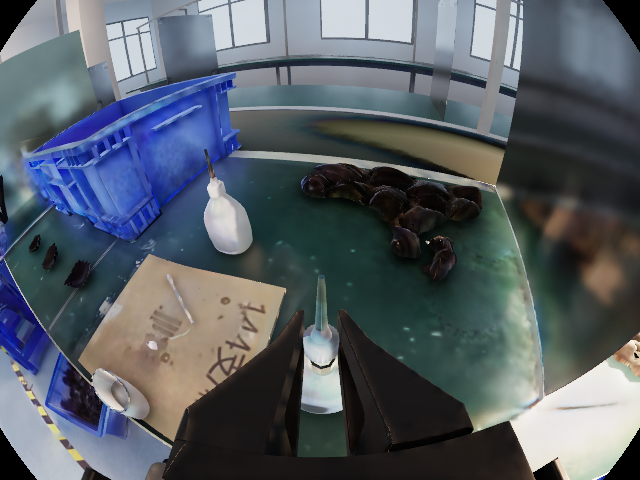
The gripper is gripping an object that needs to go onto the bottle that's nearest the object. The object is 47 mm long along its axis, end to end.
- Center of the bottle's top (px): (322,356)
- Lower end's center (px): (321,348)
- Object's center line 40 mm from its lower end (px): (321,290)
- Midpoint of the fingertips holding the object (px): (320,319)
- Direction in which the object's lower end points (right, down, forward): [0.00, 0.81, 0.59]
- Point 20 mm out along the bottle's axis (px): (321,340)
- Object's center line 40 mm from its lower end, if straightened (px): (318,303)
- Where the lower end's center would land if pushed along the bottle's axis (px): (321,350)

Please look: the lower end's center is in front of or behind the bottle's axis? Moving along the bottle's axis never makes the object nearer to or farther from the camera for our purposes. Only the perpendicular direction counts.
Behind

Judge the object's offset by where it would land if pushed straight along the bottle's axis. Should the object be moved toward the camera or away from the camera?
toward the camera

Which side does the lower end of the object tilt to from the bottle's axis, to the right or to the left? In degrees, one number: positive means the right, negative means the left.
-2

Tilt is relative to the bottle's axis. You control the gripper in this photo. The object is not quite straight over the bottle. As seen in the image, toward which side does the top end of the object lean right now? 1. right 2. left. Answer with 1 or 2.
1

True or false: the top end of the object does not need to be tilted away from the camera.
True

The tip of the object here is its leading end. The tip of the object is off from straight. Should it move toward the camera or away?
away
